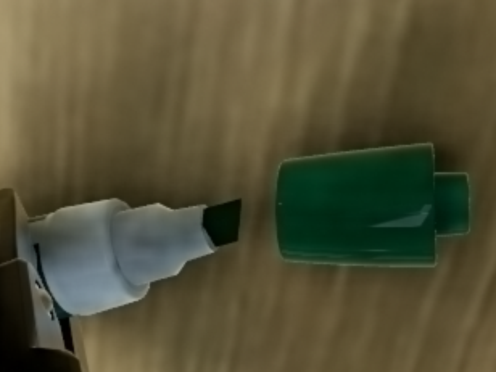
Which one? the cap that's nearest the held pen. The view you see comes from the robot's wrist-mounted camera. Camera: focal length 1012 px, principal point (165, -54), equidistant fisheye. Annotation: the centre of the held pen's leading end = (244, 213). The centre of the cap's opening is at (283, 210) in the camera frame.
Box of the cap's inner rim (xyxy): [276, 166, 289, 254]
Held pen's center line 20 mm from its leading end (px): (121, 245)
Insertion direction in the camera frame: [0.96, -0.07, -0.26]
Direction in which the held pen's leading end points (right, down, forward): [0.91, -0.32, -0.27]
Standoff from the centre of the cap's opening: 4.3 mm
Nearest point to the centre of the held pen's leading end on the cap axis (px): (255, 211)
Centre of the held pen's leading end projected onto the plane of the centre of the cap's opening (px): (274, 212)
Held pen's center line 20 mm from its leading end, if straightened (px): (113, 214)
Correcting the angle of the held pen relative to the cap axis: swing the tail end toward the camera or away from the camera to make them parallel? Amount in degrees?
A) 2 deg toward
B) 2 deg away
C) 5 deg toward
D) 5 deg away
C
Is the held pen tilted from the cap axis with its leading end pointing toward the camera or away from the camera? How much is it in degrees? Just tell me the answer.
5 deg toward
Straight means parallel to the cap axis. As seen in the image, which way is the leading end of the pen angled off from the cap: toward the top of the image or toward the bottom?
top
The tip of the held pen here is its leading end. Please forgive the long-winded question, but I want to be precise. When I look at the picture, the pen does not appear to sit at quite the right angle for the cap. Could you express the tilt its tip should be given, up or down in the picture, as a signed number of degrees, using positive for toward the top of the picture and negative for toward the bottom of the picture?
-14°
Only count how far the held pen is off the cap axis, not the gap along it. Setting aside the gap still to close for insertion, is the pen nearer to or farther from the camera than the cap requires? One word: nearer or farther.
nearer
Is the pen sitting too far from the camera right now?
No
